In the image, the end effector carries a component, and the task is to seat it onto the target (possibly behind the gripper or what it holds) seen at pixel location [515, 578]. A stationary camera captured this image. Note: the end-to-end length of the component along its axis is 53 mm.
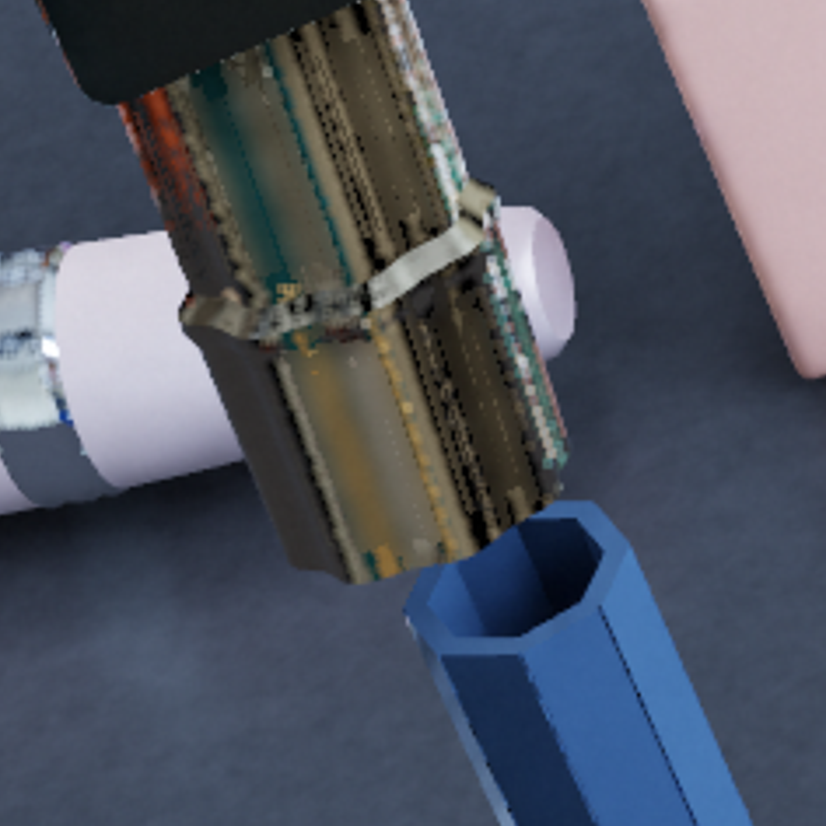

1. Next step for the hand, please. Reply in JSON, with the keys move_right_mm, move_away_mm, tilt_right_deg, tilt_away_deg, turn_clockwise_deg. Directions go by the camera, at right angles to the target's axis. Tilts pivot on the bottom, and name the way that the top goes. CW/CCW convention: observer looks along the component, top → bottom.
{"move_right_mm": 2.7, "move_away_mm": 3.5, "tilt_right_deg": -4, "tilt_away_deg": -12, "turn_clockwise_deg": 0}

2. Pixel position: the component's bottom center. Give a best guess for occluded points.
(429, 504)

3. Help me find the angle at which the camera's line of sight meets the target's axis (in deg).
53°

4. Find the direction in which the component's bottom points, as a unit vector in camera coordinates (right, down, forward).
[0.30, 0.85, 0.42]

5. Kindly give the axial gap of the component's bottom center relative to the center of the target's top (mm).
9.7 mm

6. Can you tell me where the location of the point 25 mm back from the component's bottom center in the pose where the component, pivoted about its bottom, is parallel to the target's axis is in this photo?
(275, 162)

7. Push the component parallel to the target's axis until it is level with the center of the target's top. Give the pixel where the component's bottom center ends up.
(487, 632)
